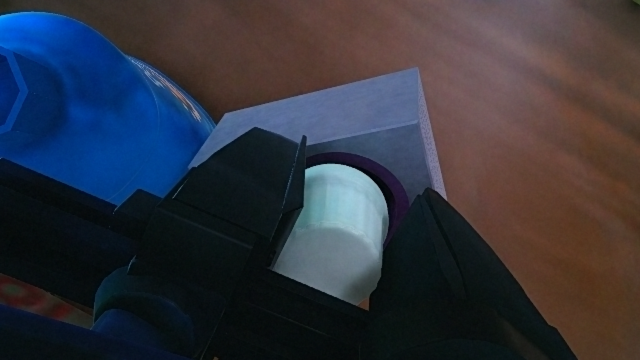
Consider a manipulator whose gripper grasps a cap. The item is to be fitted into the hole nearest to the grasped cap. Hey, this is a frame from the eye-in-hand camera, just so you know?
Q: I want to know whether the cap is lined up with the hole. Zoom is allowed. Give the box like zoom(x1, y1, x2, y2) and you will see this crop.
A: zoom(220, 80, 480, 340)
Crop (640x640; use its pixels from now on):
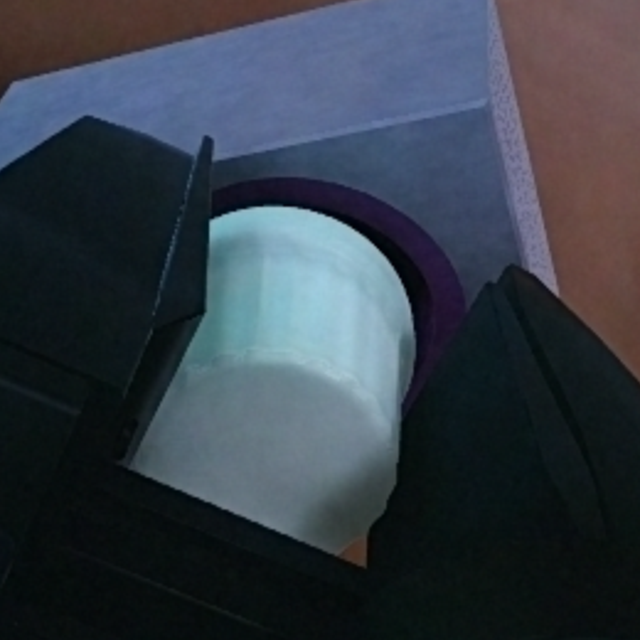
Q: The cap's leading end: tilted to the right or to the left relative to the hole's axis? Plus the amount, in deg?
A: left, 4°
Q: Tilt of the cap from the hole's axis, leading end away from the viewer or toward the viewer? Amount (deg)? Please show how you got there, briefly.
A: If it were straight, the cap would be seen about 41° from end-on
It's seen about 27° from end-on
Its back end leans 41 - 27 = 14° toward the viewer, so its leading end points away from the viewer
Answer: away, 14°
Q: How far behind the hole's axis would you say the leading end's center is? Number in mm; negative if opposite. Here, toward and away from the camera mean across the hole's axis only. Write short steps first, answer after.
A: Leading end at x=276, y=327, hole at x=299, y=316
Gap along the axis ≈ 5.2 mm
Pushed straight in, it lands at x=284, y=293
Its miss has a component of 19.6 px toward the viewer
Scale that way ≈ 7.64 px/mm
Offset = 19.6 / 7.64 = 2.6 mm
Answer: -2.6
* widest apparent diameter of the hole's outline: 270 px
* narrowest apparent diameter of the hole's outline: 206 px
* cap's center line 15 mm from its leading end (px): x=270, y=409
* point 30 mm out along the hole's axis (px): x=251, y=553
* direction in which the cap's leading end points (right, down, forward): [0.06, -0.40, 0.92]
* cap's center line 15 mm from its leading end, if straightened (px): x=251, y=438
